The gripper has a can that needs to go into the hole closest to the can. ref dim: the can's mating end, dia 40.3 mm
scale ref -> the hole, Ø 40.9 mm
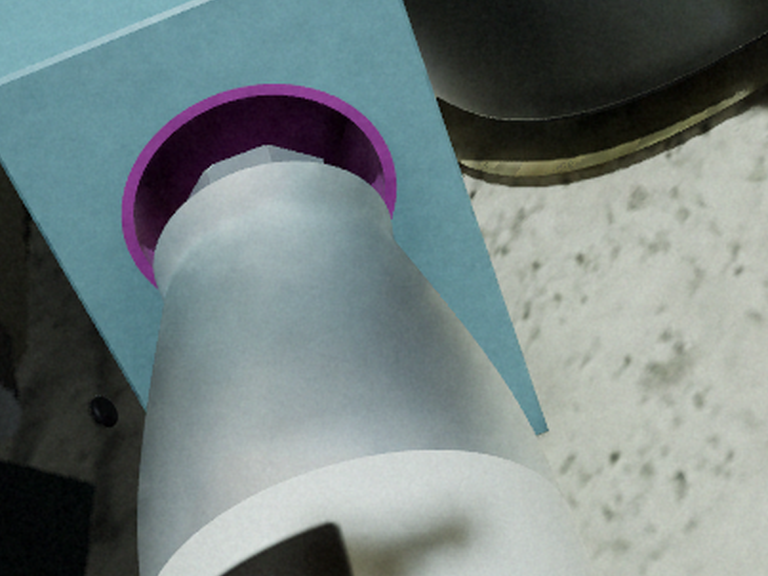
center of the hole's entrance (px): (261, 206)
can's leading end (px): (260, 205)
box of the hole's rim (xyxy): [134, 95, 385, 308]
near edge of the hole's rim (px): (230, 101)
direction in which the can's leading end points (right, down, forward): [-0.22, -0.64, 0.74]
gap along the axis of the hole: 6 mm
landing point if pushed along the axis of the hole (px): (254, 185)
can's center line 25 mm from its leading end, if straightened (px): (290, 304)
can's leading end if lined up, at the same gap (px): (267, 226)

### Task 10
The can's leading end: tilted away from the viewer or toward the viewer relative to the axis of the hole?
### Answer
toward

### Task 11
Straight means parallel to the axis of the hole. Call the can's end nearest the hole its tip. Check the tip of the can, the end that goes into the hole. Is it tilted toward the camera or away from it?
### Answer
Toward the camera

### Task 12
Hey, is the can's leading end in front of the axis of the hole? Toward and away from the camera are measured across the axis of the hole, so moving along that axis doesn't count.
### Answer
yes

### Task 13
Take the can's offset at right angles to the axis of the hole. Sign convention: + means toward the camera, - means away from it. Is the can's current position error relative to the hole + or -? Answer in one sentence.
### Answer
The error is +.
